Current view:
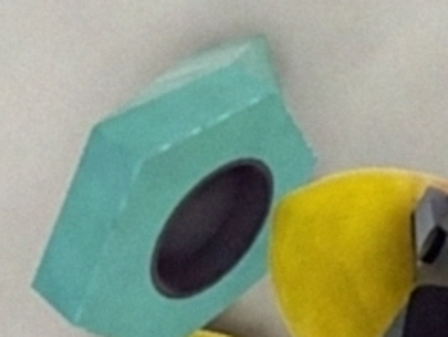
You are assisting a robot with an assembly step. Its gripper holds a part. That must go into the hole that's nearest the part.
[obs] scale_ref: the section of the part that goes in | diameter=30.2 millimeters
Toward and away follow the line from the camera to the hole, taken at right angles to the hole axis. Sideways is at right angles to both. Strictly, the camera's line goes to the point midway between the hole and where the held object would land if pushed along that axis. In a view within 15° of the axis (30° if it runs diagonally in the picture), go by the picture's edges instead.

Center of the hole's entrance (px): (217, 228)
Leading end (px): (278, 204)
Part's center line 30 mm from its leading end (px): (383, 275)
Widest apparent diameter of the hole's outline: 152 px
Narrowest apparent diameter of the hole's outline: 77 px
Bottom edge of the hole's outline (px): (171, 291)
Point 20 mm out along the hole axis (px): (276, 270)
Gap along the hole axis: 14.7 mm
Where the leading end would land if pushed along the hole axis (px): (234, 175)
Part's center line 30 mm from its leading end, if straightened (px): (381, 271)
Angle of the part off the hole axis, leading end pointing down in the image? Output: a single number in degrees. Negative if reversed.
0
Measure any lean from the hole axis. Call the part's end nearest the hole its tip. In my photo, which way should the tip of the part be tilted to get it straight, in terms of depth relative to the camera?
Away from the camera
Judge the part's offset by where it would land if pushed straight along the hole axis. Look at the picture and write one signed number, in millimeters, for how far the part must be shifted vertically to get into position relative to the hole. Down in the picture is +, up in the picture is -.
+12.7 mm
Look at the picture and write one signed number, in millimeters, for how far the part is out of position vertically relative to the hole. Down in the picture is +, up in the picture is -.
-12.7 mm
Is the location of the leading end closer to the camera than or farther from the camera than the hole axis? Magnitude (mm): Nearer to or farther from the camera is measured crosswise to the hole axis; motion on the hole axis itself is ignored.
Closer, 8.3 mm
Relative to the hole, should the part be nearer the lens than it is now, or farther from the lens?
Farther
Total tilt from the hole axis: 6°
